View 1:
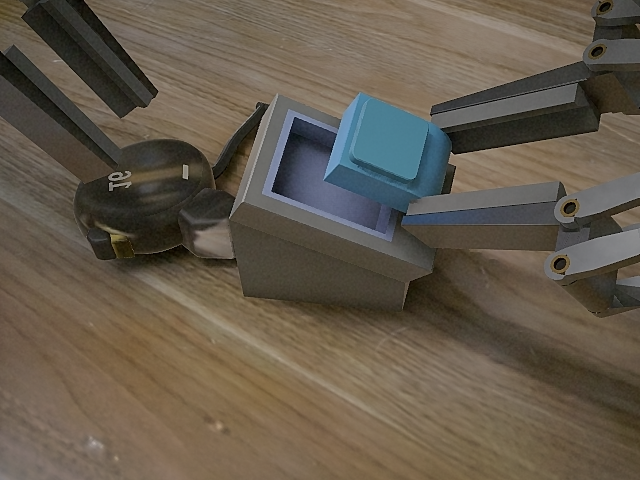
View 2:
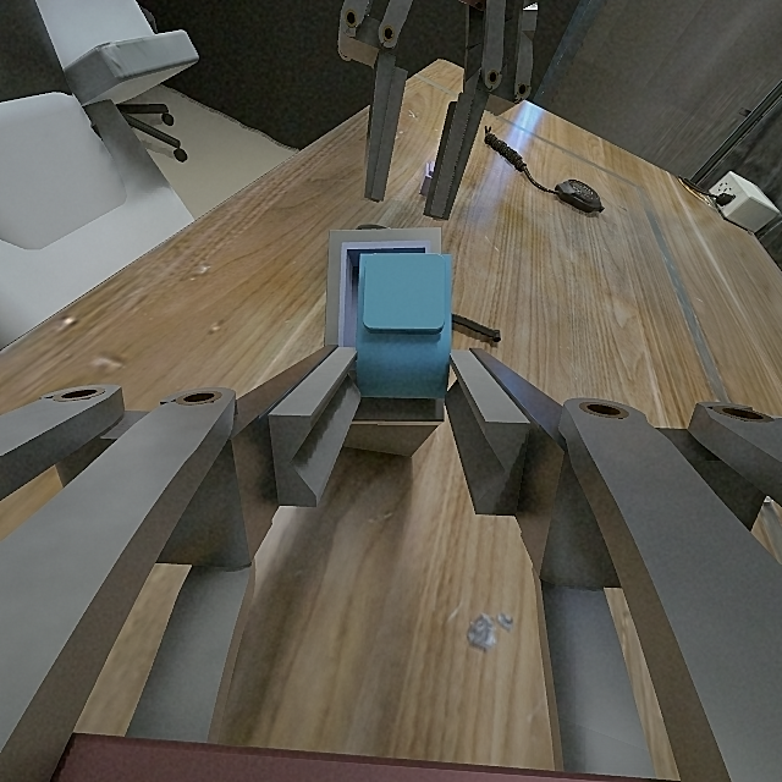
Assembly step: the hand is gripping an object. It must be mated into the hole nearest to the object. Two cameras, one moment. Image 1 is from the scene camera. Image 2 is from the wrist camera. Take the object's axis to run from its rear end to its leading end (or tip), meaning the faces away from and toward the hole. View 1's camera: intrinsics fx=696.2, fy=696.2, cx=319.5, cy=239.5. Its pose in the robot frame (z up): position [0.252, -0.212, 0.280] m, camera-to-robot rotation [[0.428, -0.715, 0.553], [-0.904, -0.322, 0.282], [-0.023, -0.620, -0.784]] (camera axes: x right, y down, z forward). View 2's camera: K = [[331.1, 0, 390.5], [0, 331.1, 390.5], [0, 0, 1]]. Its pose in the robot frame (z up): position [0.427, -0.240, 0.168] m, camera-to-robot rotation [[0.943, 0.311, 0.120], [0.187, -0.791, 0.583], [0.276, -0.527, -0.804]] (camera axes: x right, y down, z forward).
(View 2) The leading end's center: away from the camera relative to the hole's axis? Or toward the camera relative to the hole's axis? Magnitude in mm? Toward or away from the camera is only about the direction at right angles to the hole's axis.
18 mm toward
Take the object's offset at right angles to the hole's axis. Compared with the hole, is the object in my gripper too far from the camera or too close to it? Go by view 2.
It's too close to the camera.
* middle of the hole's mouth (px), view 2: [384, 303]
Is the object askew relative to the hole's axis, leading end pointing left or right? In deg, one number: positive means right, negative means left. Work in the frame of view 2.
-1
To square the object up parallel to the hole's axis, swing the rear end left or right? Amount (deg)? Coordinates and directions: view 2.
1° left
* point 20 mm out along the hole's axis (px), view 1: [357, 159]
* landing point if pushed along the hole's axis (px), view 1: [381, 172]
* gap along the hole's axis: 6 mm
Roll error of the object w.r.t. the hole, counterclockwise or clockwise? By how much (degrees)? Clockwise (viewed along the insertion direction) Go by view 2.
1° clockwise
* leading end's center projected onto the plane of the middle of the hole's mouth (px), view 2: [404, 342]
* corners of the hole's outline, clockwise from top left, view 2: [346, 249], [425, 247], [425, 361], [342, 362]
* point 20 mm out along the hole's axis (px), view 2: [380, 280]
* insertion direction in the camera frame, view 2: [0.06, 0.15, 0.99]
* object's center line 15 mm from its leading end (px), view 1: [401, 154]
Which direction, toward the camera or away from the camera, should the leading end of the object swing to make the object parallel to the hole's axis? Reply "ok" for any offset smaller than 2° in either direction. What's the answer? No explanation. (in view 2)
ok
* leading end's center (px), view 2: [404, 337]
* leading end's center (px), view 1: [386, 167]
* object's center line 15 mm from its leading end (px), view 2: [403, 323]
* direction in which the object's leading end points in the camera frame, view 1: [-0.29, 0.24, 0.92]
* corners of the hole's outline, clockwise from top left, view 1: [294, 116], [403, 160], [385, 234], [270, 191]
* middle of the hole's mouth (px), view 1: [339, 175]
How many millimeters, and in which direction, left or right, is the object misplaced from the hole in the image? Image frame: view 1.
18 mm, right
